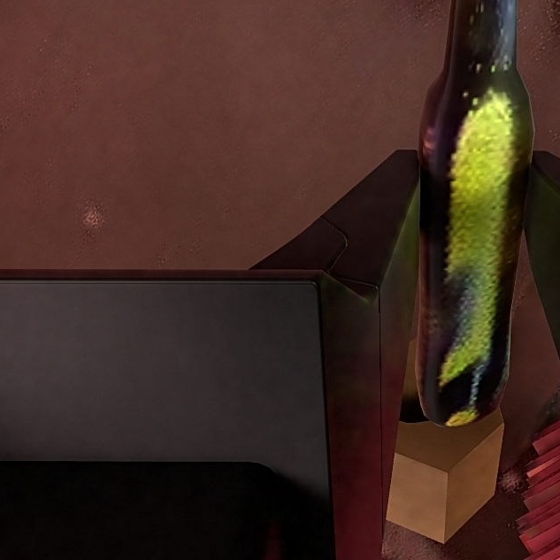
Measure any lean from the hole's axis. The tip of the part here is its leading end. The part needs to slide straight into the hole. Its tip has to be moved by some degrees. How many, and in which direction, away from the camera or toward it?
4 degrees, away from the camera.

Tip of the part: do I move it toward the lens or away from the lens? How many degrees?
Away from the lens, 4°

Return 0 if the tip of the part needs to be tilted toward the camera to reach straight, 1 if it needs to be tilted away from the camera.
1

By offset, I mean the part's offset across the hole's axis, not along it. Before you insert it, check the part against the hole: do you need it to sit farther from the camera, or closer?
Farther

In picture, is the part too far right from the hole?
Yes
